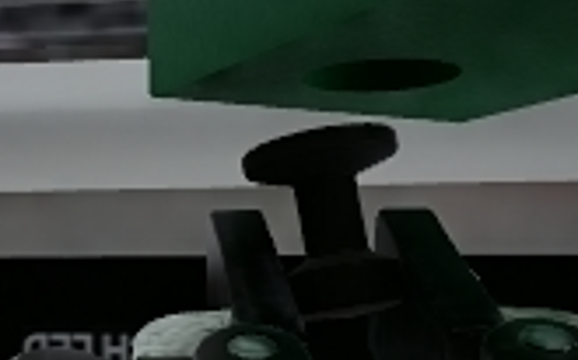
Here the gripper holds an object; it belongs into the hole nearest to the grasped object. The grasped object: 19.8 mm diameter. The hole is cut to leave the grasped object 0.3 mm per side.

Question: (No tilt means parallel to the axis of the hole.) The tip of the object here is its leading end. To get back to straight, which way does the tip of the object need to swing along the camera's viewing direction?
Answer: Toward the camera
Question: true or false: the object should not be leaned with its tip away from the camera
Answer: true
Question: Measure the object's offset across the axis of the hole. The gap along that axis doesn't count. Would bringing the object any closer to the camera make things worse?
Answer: Yes
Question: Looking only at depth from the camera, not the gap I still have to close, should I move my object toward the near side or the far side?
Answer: Toward the far side.
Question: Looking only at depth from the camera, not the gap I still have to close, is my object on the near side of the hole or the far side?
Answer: It's on the near side.
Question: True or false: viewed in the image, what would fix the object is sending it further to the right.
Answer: True
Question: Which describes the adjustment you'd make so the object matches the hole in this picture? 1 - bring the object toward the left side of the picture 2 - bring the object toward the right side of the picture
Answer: 2
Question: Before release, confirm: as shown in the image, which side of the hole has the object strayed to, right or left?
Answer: Left
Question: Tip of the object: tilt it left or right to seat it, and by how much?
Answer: Right by 9°
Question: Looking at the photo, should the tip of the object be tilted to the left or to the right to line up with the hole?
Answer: To the right.
